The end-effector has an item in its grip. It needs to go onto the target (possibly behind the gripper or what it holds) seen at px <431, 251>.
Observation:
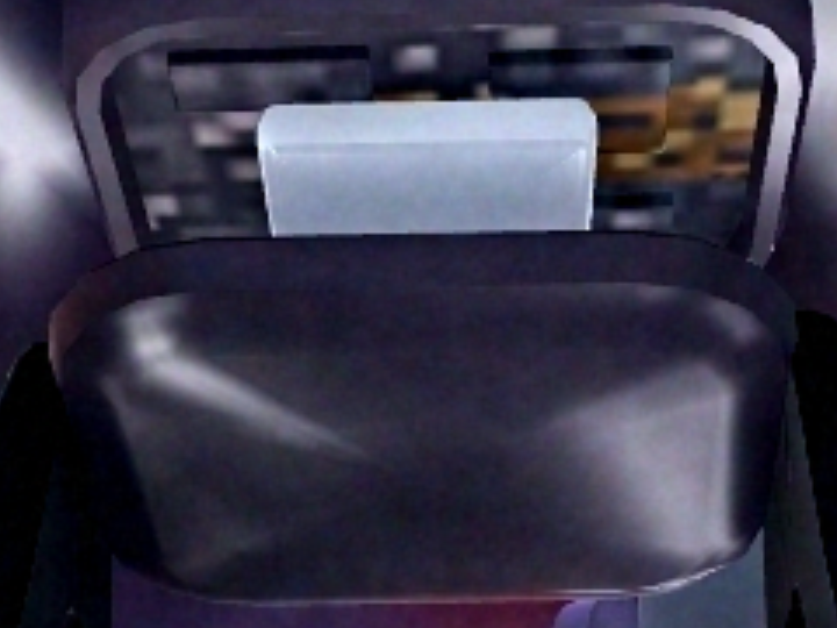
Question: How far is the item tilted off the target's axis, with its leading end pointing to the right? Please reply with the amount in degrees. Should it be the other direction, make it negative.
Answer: 1
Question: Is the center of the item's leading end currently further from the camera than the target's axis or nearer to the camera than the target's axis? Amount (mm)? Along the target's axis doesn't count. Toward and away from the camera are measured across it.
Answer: Further, 2 mm
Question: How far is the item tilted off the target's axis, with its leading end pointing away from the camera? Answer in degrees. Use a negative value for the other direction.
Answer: 6
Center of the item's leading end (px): (428, 413)
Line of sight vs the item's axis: 57 degrees
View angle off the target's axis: 59 degrees
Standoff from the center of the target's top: 10 mm
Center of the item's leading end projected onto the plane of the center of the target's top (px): (426, 270)
